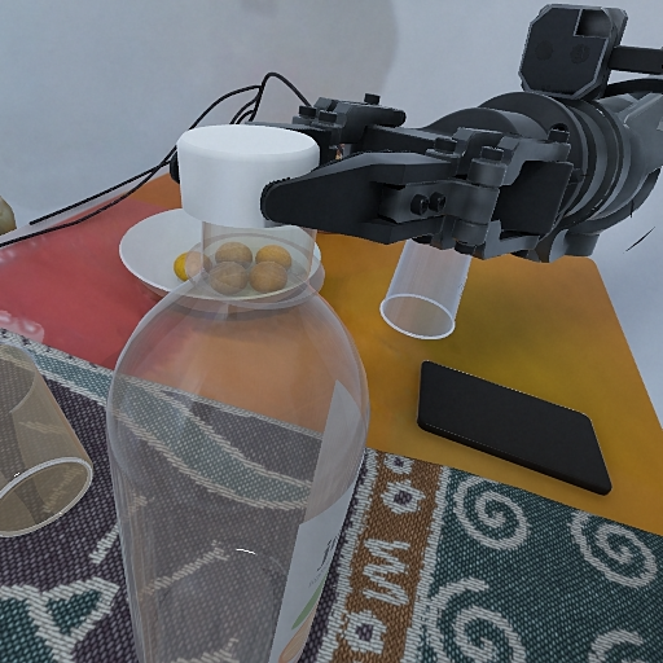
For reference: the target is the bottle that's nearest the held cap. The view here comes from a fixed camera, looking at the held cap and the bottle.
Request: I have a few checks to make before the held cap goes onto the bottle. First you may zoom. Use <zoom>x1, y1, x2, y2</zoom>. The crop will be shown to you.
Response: <zoom>70, 90, 350, 370</zoom>
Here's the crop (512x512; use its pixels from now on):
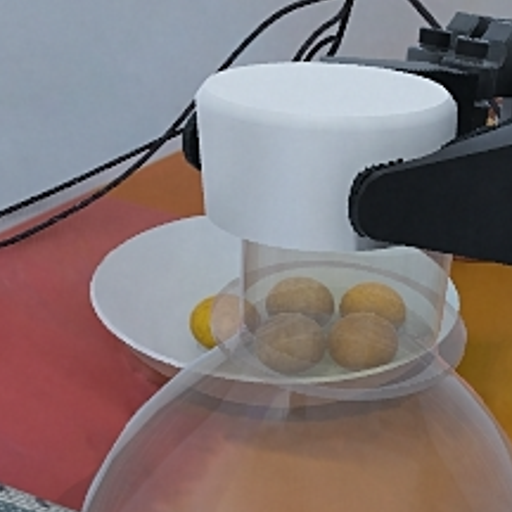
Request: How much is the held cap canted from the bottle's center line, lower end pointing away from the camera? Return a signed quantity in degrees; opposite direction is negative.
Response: -5
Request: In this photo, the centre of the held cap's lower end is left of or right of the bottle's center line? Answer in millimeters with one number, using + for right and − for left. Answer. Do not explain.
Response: -3
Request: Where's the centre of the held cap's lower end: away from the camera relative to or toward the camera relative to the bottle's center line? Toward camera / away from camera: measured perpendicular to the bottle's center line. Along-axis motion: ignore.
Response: toward
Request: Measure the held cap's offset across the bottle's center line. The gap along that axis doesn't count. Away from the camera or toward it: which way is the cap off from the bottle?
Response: toward
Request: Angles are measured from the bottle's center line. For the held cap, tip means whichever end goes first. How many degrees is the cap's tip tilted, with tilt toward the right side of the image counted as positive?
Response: 5°
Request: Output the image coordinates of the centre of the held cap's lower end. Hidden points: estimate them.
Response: [330, 207]
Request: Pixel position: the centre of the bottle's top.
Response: [342, 312]
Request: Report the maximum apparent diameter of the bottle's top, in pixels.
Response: 258 px
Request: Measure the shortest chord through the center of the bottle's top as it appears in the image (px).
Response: 125 px
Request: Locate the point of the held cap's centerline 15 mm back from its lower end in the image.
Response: [328, 90]
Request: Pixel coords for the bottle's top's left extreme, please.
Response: [211, 298]
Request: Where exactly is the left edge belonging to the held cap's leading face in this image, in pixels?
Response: [206, 203]
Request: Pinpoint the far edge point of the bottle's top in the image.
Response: [345, 256]
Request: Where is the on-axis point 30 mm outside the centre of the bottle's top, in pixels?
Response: [360, 105]
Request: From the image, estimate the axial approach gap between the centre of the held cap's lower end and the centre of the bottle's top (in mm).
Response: 16 mm
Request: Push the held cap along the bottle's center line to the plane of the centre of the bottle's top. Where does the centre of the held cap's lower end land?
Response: [322, 315]
